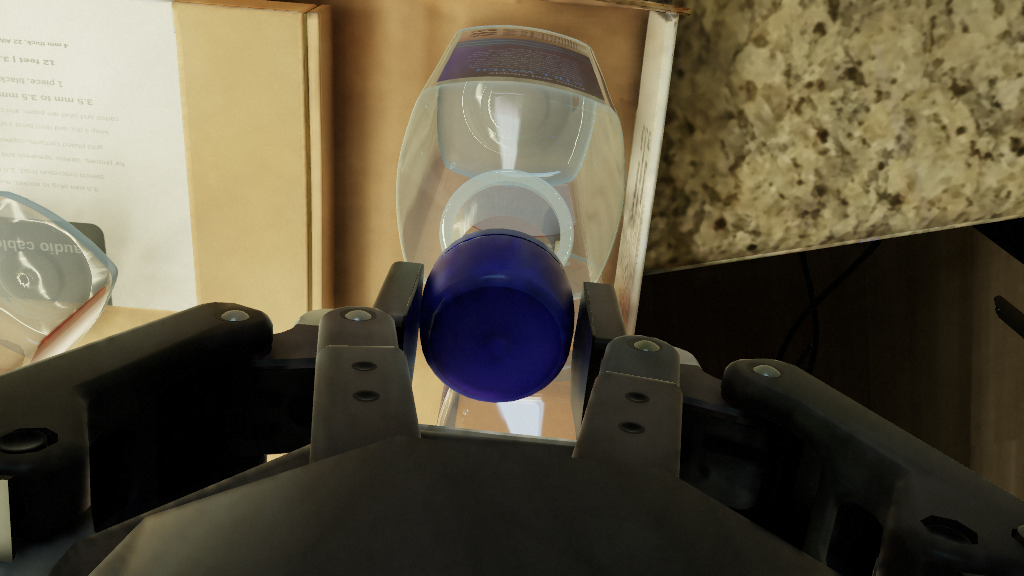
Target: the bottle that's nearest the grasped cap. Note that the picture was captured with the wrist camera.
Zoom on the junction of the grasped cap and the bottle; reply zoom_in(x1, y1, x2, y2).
zoom_in(380, 160, 610, 390)
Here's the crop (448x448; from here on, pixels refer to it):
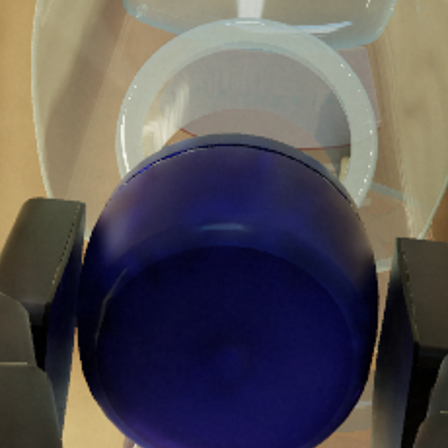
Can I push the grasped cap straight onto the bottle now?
No. Tilt the grasped cap's back end 4° to the near side, pivoting on its leading end. Then guide it straight on.
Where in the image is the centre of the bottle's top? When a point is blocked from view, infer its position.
(242, 201)
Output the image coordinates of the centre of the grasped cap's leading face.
(231, 255)
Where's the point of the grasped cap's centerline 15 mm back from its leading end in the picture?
(227, 323)
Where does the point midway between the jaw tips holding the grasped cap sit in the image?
(226, 307)
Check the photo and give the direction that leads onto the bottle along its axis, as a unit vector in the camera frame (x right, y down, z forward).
[0.02, -0.40, 0.92]
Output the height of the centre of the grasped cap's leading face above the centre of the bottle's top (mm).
14.6
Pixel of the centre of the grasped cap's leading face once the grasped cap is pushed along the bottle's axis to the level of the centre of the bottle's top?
(235, 204)
